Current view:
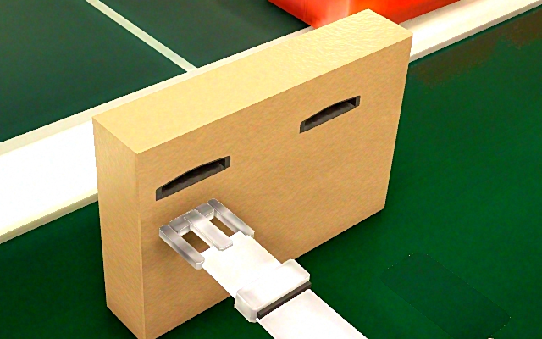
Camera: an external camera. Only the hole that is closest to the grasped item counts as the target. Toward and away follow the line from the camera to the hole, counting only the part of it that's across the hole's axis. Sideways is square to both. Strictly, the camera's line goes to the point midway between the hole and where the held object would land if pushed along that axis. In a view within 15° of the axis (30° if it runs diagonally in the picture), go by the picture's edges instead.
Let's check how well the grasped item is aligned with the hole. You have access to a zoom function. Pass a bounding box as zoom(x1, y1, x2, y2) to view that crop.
zoom(80, 59, 360, 339)
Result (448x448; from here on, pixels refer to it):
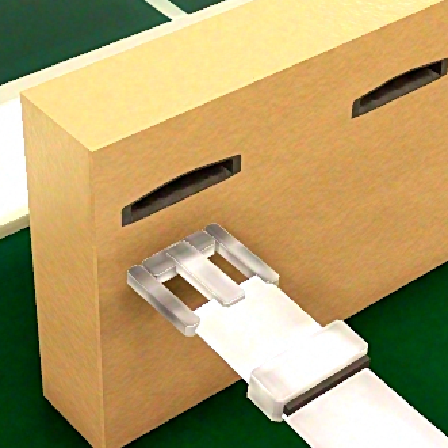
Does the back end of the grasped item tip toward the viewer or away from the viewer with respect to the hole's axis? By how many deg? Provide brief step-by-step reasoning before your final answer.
Leading end at [169, 246]
30 mm back along its center line: [279, 349]
If it were straight, that would be at [280, 341]
The difference has a component of 5.0 px away from the viewer
At about 3.25 px/mm, that's 5.0 / 3.25 = 1.5 mm
Its back end leans asin(1.5 / 30) = 3° that way, so its leading end points toward the viewer
Final answer: away, 3°
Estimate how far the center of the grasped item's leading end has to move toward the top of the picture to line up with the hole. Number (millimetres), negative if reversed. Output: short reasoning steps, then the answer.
Leading end at [169, 246], hole at [182, 187]
Gap along the axis ≈ 3.5 mm
Pushed straight in, it lands at [157, 236]
Its miss has a component of 54.0 px toward the bottom of the picture
Scale that way ≈ 5.73 px/mm
Offset = 54.0 / 5.73 = 9.4 mm
Final answer: 9.4
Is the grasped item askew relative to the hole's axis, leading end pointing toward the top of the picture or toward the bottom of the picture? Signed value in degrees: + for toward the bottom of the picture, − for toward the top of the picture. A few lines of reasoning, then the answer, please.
Leading end at [169, 246]
30 mm back along its center line: [279, 349]
If it were straight, that would be at [280, 341]
The difference has a component of 7.2 px toward the bottom of the picture
At about 6.17 px/mm, that's 7.2 / 6.17 = 1.2 mm
Its back end leans asin(1.2 / 30) = 2° that way, so its leading end points toward the top of the picture
Final answer: -2
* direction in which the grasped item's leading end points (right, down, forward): [-0.65, -0.54, 0.54]
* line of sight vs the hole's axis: 51°
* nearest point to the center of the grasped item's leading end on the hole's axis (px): [195, 196]
